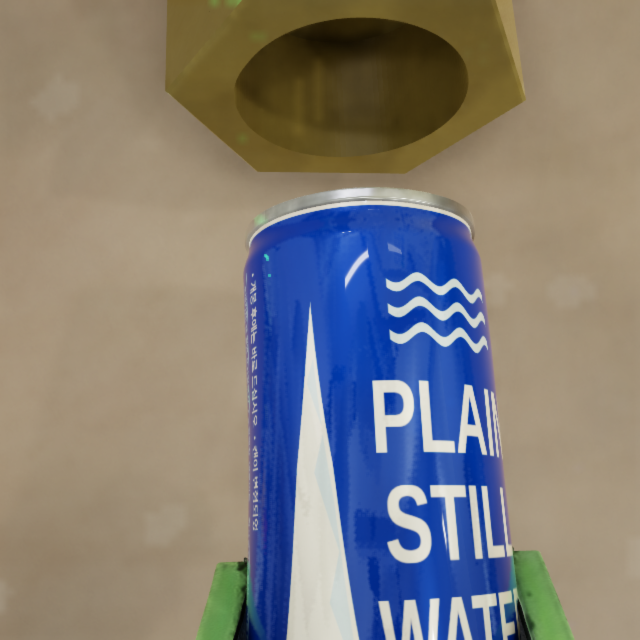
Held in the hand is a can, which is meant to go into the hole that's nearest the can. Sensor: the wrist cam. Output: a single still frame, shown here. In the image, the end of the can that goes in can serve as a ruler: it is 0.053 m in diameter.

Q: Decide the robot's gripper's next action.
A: Move the can 4 mm to the near side. Then slide it straight in.

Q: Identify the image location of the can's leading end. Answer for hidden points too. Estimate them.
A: (358, 235)

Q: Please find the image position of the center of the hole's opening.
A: (350, 97)

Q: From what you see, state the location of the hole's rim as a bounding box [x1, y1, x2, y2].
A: [233, 17, 468, 156]

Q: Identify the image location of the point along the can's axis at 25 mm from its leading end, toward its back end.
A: (364, 342)

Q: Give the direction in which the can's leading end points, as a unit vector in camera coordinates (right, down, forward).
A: [-0.03, -0.96, 0.29]

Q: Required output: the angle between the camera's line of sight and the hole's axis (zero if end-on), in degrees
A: 56

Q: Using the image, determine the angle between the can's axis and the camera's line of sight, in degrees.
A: 67

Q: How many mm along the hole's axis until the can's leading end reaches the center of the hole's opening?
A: 33 mm

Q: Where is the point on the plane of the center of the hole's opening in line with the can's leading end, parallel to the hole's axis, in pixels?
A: (350, 107)

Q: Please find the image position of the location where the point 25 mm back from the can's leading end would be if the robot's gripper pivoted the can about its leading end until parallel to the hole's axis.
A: (365, 342)
